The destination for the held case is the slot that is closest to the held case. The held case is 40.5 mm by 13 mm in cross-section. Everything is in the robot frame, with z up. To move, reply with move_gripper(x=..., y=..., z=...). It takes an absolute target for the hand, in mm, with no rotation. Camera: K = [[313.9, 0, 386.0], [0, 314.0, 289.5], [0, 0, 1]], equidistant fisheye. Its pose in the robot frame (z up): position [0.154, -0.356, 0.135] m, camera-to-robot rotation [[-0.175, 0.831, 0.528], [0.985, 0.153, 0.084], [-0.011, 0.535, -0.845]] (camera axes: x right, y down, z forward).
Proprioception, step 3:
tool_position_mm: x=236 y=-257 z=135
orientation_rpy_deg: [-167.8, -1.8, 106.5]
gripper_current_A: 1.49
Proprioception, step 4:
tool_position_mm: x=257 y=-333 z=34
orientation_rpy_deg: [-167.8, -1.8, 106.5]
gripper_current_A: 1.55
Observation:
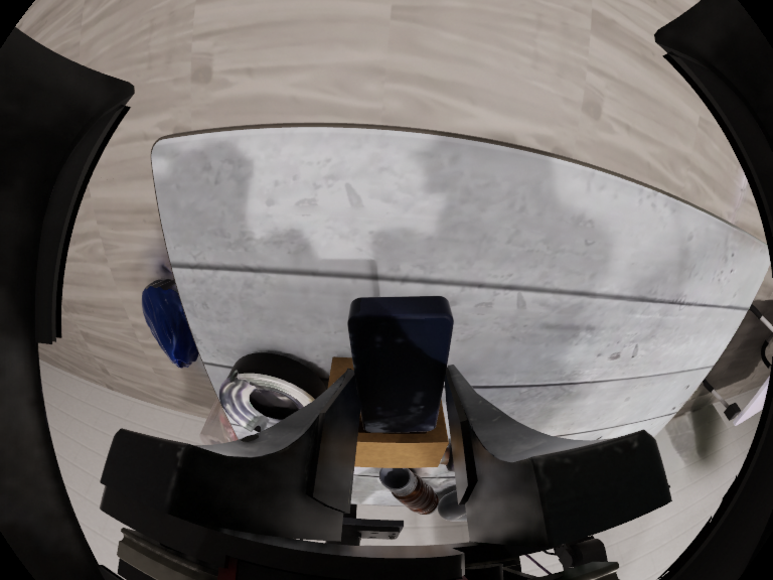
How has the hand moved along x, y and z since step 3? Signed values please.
x=21 y=-76 z=-101

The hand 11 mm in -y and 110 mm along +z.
move_gripper(x=257, y=-344, z=144)

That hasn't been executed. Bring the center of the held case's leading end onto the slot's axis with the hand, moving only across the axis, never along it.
move_gripper(x=257, y=-337, z=31)

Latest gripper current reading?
1.55 A
